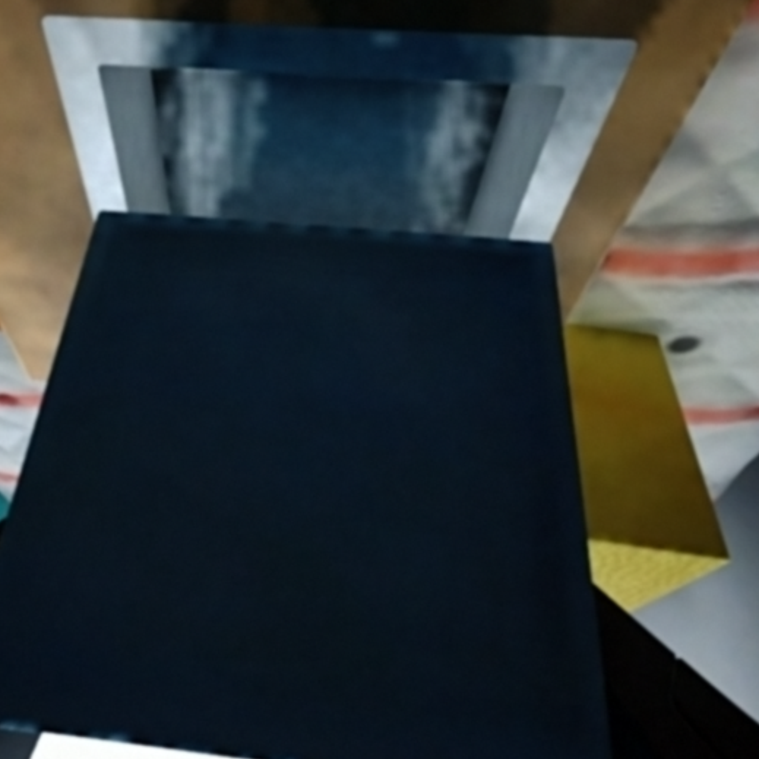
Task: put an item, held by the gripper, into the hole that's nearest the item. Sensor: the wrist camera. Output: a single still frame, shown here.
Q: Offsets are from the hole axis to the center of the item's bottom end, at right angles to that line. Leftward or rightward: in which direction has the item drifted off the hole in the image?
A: Rightward

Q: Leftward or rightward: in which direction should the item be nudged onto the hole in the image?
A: Leftward

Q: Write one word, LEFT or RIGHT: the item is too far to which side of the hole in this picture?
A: RIGHT

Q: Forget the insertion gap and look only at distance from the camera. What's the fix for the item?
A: Move it toward the camera.

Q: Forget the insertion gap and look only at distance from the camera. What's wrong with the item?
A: Too far from the camera.

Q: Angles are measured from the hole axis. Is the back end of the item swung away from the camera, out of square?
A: Yes
